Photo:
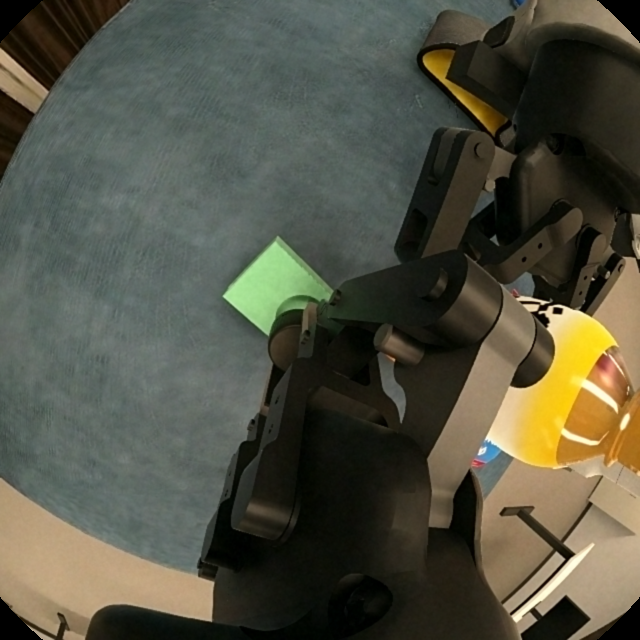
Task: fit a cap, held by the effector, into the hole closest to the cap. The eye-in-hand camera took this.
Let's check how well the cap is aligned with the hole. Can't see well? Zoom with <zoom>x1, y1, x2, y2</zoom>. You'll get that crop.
<zoom>220, 260, 350, 390</zoom>
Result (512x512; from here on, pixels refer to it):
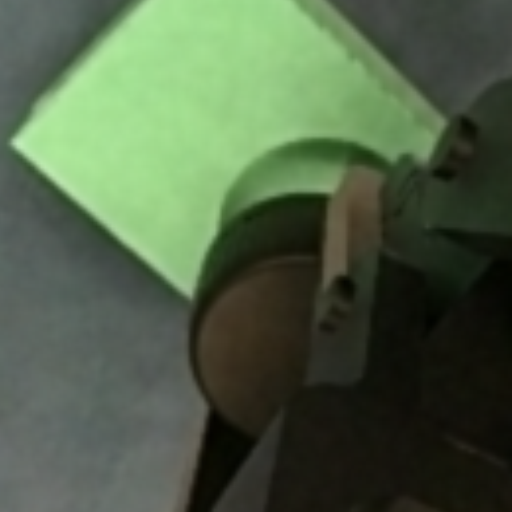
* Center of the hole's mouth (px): (321, 234)
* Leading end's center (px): (307, 291)
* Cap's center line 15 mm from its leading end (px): (306, 351)
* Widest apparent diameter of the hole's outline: 207 px
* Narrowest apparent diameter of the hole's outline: 186 px
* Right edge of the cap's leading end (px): (417, 290)
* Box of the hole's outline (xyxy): [217, 137, 424, 324]
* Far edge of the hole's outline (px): (322, 325)
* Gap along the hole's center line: 21 mm
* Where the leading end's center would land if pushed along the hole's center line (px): (307, 224)
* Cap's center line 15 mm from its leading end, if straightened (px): (308, 350)
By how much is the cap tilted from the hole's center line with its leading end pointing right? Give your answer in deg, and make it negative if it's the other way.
+1
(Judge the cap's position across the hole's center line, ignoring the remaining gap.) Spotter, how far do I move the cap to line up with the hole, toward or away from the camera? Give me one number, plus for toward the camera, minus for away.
-2 mm
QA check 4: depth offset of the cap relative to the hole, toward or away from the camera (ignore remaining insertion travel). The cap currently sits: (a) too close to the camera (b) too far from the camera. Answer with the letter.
a
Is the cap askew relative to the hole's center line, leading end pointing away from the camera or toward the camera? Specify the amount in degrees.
0°
